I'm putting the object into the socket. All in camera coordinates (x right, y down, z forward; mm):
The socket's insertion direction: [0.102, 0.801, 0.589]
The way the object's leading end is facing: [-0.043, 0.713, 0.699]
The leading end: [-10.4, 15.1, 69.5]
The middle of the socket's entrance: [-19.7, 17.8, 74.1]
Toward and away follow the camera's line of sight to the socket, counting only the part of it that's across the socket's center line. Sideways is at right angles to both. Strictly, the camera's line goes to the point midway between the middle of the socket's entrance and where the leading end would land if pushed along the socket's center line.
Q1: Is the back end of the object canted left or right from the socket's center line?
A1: Right
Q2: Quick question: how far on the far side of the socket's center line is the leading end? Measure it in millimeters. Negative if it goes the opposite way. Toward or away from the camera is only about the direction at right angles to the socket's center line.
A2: -5.8
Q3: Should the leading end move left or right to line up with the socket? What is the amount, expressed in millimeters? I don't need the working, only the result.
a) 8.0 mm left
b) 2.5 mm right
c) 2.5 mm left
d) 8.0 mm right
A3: a
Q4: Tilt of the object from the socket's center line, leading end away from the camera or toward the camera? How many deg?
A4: Away, 11°
